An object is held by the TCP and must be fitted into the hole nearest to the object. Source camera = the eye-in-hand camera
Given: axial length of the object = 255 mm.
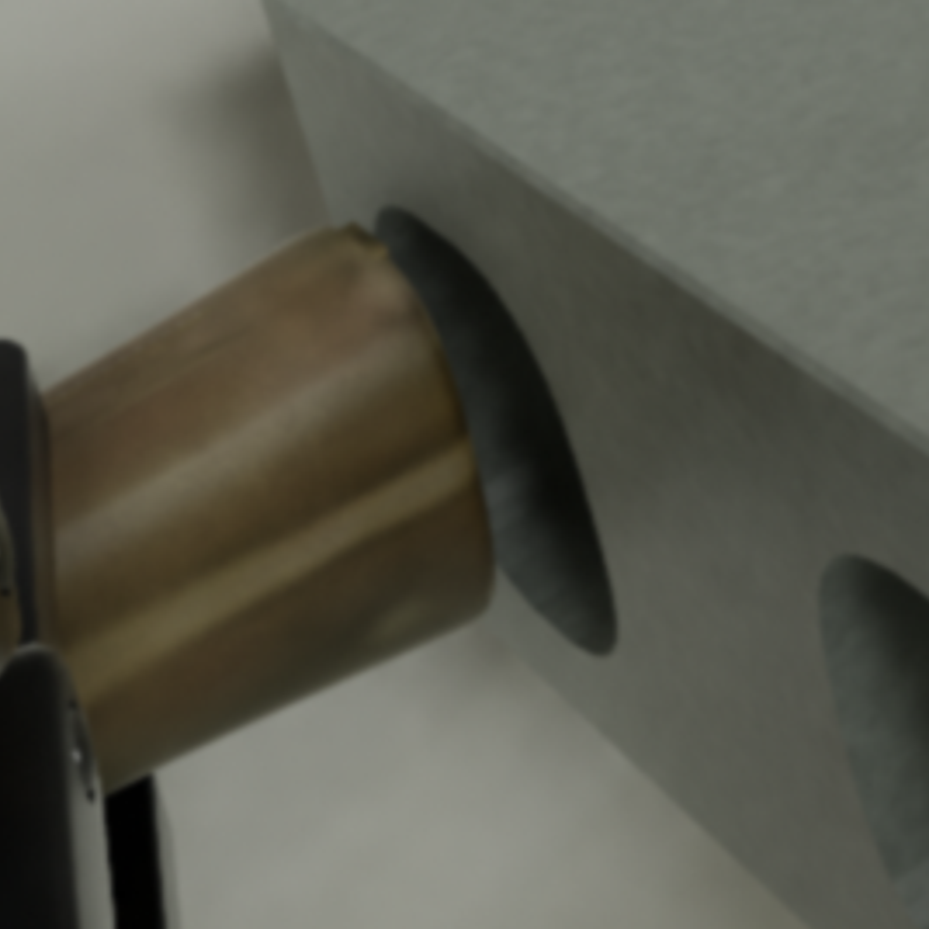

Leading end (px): (418, 416)
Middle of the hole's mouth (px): (494, 435)
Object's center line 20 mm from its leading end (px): (177, 541)
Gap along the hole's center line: 4 mm
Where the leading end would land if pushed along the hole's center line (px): (466, 388)
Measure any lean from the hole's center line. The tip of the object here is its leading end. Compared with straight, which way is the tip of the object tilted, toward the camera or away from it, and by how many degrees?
Away from the camera, 3°
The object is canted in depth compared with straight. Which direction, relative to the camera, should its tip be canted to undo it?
Toward the camera
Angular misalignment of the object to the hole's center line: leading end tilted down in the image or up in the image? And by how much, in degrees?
Down, 3 deg
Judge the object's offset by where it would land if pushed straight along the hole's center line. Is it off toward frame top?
Yes
